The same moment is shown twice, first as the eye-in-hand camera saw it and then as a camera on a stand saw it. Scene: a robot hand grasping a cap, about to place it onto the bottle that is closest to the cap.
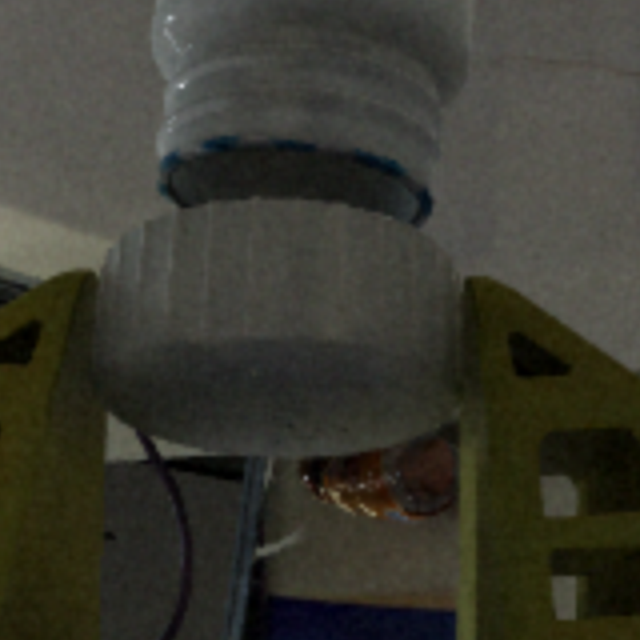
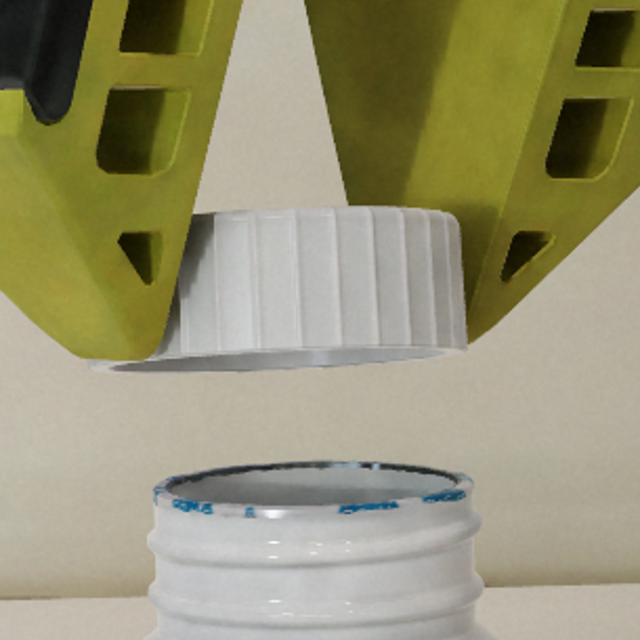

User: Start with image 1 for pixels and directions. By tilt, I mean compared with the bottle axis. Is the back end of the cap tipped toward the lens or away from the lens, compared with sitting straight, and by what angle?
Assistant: Toward the lens, 9°
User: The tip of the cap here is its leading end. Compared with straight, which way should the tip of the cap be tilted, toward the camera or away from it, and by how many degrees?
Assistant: Toward the camera, 9°
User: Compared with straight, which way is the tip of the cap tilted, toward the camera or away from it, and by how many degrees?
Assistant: Away from the camera, 9°
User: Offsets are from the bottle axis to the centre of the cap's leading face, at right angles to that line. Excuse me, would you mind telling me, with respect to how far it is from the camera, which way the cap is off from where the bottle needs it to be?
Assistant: Too near the camera
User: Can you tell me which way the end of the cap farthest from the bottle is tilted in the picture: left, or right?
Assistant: Right
